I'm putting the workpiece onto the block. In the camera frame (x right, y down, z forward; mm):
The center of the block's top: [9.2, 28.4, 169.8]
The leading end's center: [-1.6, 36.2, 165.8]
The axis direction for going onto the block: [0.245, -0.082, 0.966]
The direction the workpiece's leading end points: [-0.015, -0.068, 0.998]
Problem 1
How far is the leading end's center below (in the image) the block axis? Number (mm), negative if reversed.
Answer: 7.5

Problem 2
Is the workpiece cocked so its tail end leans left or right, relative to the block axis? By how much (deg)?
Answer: Right, 15.1 degrees

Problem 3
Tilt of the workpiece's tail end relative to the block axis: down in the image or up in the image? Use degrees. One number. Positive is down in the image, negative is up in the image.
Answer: -1.0

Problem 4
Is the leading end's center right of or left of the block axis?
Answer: Left
